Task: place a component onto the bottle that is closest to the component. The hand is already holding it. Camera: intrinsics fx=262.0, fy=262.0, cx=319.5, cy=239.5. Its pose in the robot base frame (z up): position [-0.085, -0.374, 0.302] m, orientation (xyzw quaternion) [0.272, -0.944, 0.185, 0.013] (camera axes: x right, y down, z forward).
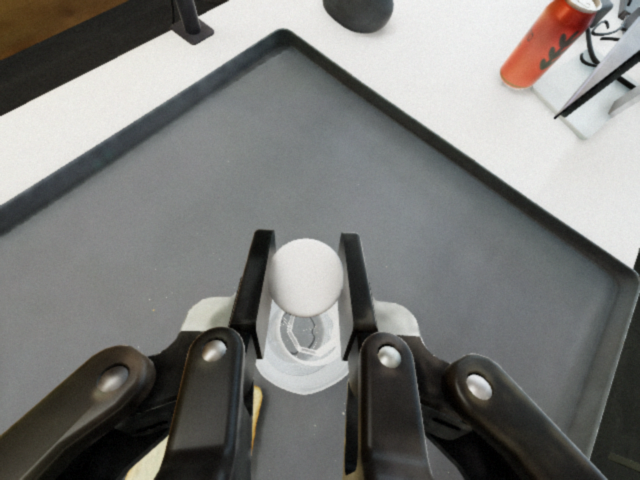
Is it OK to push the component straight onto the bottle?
No. Tilt the component's back end 3° right and 7° up in the image, pivoting on its leading end. Move the component 4.6 mm right and 16.4 mm down in the image. Then guide it straight on.

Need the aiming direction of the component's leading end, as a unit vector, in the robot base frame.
[0.01, -0.13, -0.99]

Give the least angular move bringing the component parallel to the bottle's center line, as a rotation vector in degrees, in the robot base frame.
[8, 1, 0]

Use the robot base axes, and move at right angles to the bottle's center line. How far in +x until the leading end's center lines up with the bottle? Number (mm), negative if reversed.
-12.4

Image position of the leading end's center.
(305, 280)

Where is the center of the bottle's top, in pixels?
(315, 326)

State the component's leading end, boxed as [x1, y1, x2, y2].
[269, 245, 341, 317]

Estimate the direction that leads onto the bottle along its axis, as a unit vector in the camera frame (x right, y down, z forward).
[-0.13, 0.34, 0.93]

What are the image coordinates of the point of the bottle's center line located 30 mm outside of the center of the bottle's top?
(327, 322)

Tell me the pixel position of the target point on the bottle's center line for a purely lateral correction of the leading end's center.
(317, 325)

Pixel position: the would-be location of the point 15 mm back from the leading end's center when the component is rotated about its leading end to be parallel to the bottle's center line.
(308, 271)

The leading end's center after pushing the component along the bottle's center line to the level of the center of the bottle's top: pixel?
(304, 282)
